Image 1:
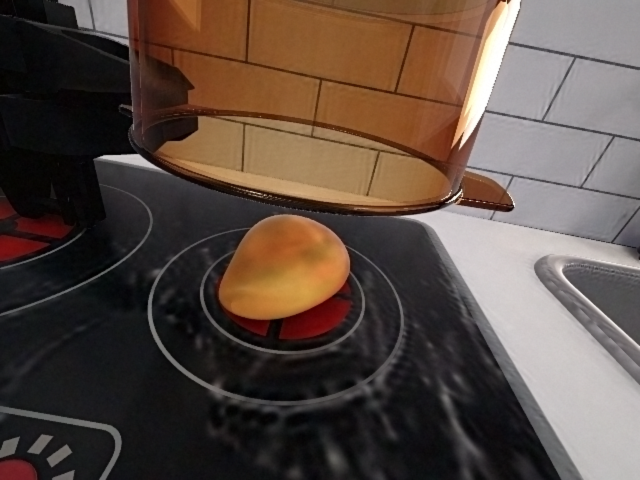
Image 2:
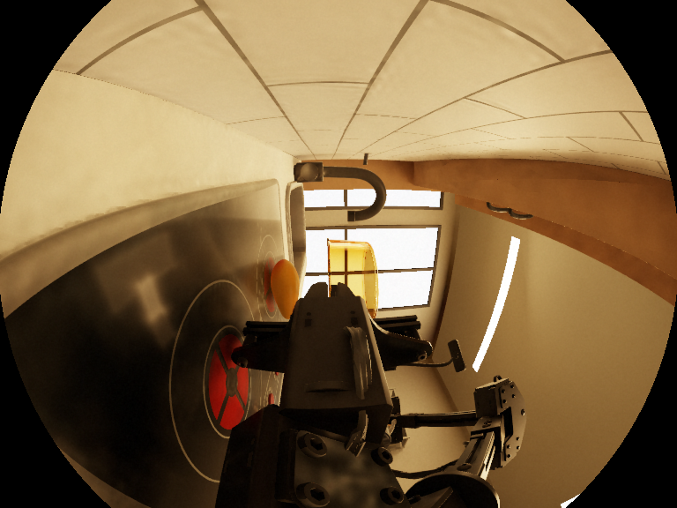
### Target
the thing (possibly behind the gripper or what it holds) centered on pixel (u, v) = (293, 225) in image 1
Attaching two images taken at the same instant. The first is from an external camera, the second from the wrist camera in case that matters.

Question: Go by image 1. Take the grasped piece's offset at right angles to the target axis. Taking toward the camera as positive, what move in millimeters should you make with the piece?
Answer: -2.4 mm
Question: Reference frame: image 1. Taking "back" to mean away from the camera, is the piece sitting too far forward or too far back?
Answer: too far forward
